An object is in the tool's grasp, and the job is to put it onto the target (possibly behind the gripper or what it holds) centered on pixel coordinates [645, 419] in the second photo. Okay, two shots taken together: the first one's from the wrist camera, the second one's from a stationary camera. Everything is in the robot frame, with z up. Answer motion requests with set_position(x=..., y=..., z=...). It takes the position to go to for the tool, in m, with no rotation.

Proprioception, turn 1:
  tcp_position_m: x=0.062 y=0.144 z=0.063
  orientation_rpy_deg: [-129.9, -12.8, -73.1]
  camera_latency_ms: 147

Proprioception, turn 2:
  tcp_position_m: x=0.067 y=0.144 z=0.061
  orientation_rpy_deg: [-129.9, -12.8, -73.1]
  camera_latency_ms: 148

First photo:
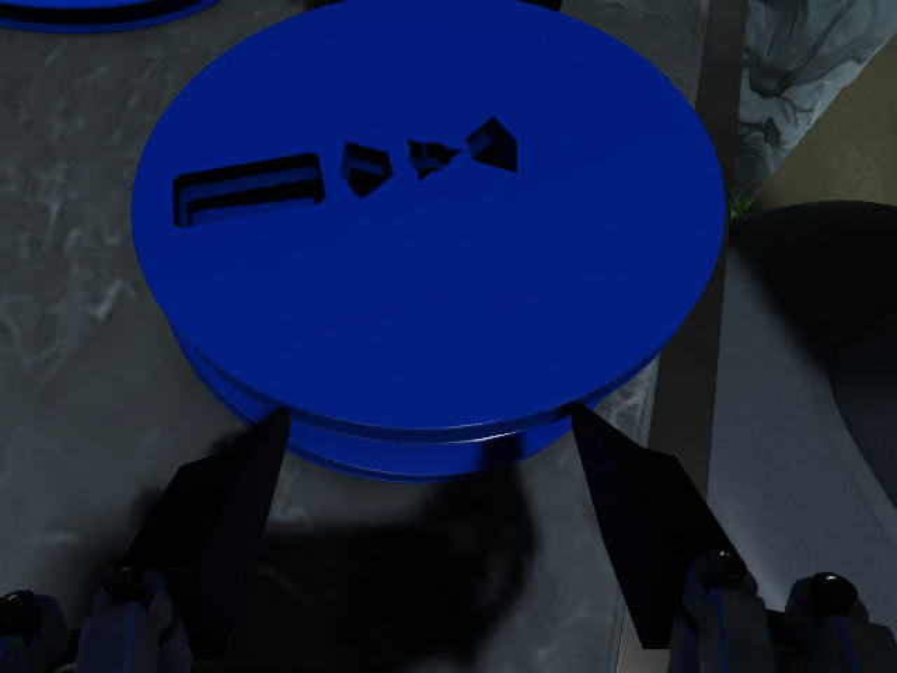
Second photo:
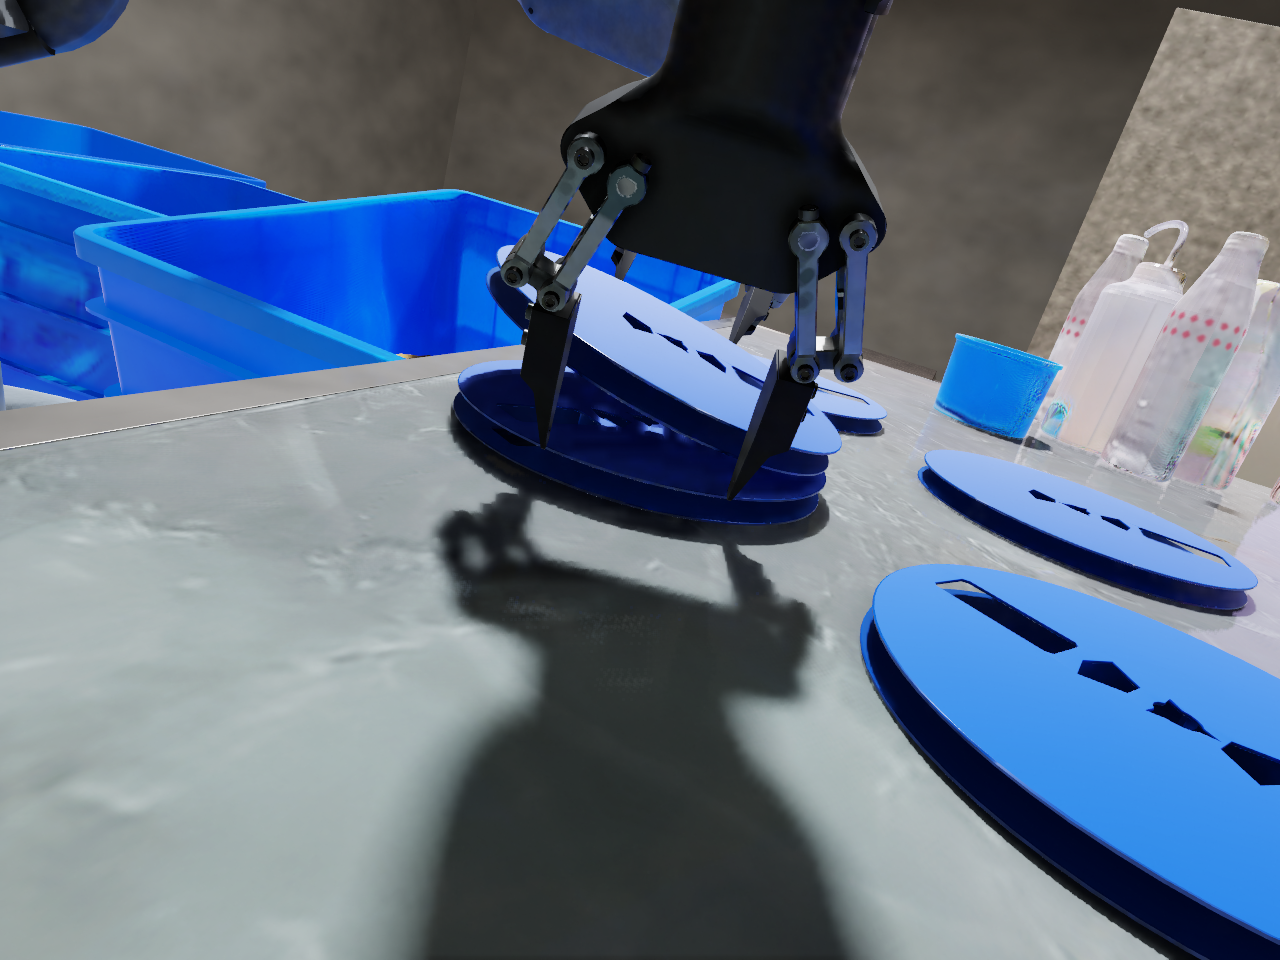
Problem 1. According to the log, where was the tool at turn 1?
x=0.062 y=0.144 z=0.063

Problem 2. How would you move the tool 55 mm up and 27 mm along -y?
set_position(x=0.067, y=0.117, z=0.116)
